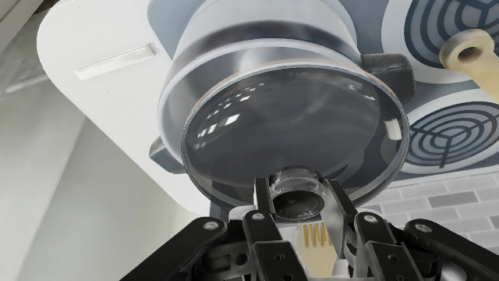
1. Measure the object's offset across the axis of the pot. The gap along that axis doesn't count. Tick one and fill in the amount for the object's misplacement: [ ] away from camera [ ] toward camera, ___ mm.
Away from camera, 7.5 mm
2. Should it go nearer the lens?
Yes
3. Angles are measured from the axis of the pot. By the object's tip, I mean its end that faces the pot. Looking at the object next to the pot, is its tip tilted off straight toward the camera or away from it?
Its tip is tilted off away from the camera.
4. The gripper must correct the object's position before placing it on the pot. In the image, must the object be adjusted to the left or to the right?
To the left
